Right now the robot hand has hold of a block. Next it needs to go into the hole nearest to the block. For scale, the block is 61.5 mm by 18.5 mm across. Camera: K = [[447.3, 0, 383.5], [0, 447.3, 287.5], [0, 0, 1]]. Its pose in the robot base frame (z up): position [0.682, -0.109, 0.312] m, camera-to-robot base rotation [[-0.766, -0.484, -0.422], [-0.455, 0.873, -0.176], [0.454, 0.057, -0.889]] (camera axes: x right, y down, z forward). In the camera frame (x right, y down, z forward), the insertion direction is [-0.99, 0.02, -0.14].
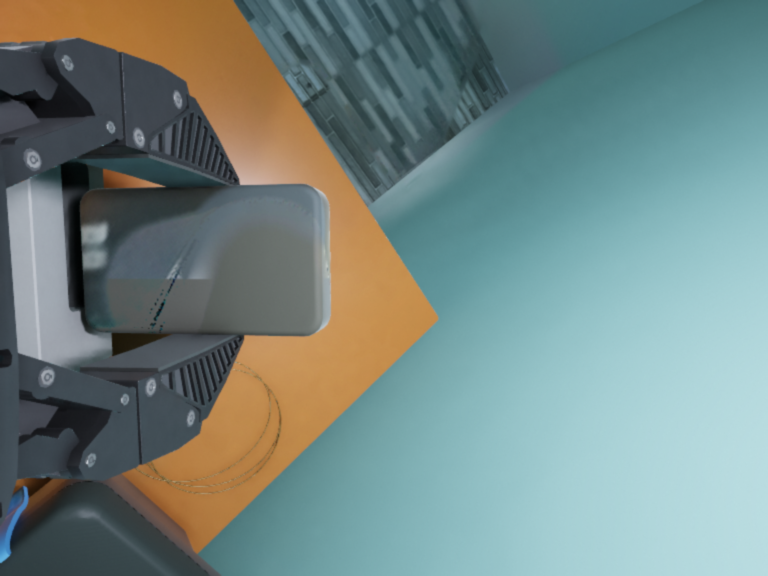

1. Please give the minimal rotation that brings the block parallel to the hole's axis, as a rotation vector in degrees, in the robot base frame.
[8, -13, 0]
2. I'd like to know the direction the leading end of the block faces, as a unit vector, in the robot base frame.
[0.71, 0.42, -0.56]
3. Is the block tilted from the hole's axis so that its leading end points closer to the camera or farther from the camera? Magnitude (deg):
16 degrees farther
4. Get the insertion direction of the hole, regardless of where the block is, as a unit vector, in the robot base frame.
[0.81, 0.49, -0.32]
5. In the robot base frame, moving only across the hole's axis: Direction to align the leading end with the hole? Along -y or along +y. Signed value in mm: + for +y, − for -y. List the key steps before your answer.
Move down in the image ≈ -11.5 mm, along [-0.53, 0.85, -0.02]
Move farther from the camera ≈ -1.3 mm, along [-0.26, -0.19, -0.95]
y: -11.5 × 0.85 + -1.3 × -0.19 = -9.5 mm
Answer: -9.5
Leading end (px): (95, 261)
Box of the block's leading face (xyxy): [76, 196, 112, 325]
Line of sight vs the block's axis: 50 degrees
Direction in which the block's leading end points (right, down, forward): [-0.99, -0.01, 0.13]
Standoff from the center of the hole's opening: 5.4 mm
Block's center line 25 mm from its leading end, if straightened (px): (155, 260)
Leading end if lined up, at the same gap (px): (92, 235)
